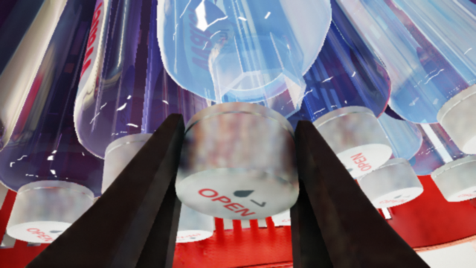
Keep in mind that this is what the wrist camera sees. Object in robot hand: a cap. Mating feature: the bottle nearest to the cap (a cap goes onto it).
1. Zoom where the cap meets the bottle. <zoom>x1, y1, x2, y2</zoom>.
<zoom>100, 0, 350, 250</zoom>
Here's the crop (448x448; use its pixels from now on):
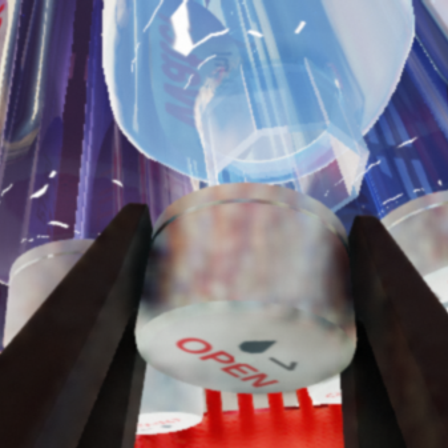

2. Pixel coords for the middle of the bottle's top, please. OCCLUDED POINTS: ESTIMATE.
[288, 185]

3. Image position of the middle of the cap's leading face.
[249, 248]

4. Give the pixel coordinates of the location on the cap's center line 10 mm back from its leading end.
[247, 300]

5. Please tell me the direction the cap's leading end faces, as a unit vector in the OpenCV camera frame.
[0.04, -0.80, 0.60]

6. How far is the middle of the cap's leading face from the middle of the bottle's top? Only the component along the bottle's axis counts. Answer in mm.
6 mm

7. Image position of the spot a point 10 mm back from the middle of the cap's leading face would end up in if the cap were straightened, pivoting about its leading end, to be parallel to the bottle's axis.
[259, 300]

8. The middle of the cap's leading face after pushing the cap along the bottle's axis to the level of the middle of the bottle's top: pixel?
[244, 221]

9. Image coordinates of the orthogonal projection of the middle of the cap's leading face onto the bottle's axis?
[295, 212]

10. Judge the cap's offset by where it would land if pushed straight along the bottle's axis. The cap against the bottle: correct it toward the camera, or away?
toward the camera

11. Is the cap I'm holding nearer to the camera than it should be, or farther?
It's farther than it should be.

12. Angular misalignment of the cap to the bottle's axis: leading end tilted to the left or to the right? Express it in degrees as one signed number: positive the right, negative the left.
10

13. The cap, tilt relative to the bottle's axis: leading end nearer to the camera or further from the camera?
Further

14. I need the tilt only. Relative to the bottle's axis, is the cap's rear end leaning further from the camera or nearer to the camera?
Nearer

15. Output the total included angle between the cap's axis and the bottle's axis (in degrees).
11
